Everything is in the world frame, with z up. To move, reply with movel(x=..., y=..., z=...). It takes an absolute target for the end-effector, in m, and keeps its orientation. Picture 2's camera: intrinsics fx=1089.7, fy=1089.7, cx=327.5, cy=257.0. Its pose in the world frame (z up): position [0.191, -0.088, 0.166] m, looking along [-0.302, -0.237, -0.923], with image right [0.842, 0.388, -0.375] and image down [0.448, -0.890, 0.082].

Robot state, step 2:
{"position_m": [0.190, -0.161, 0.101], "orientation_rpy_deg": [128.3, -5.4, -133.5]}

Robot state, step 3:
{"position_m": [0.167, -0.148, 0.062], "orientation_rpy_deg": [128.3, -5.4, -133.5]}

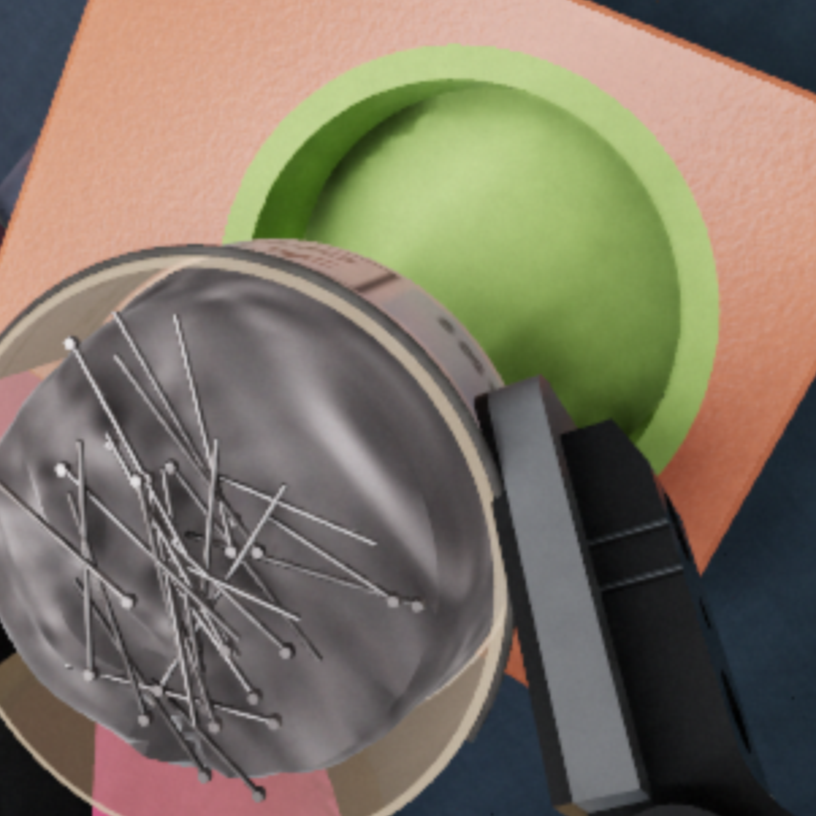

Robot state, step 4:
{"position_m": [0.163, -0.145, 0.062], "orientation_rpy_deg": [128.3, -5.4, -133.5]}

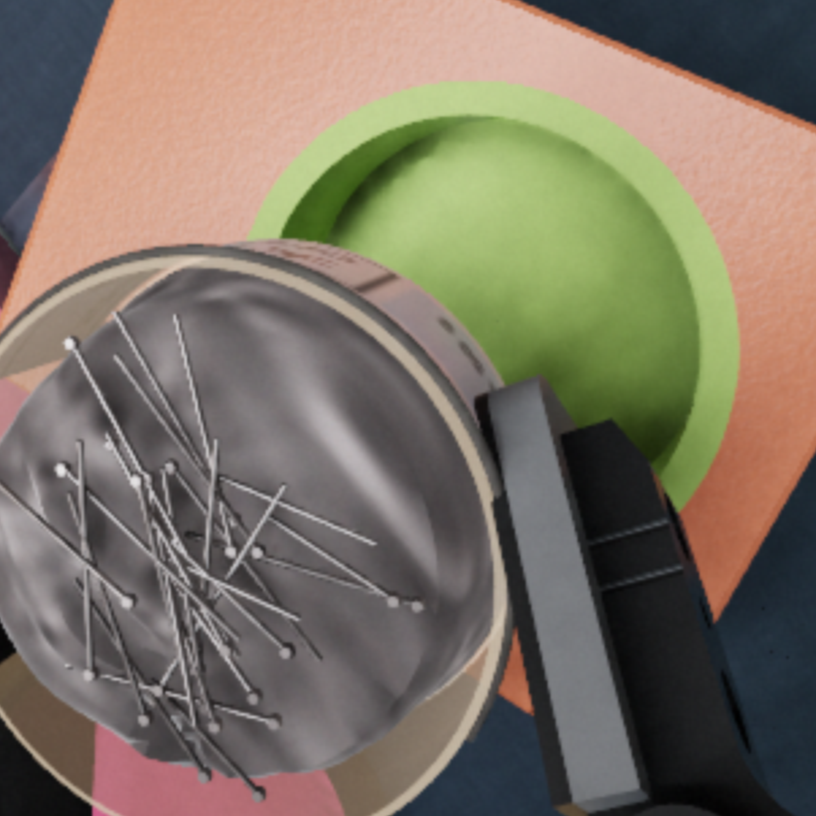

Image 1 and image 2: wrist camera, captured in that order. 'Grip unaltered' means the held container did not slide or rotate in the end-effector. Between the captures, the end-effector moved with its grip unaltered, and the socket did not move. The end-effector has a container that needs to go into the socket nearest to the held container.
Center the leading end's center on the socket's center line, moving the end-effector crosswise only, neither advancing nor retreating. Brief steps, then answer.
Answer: Now at [0.163, -0.145, 0.062]
Move by [0.007, 0.018, 0.000]
x: 0.163 + 0.007 = 0.170
y: -0.145 + 0.018 = -0.127
z: 0.062 + 0.000 = 0.062
Answer: movel(x=0.170, y=-0.127, z=0.062)
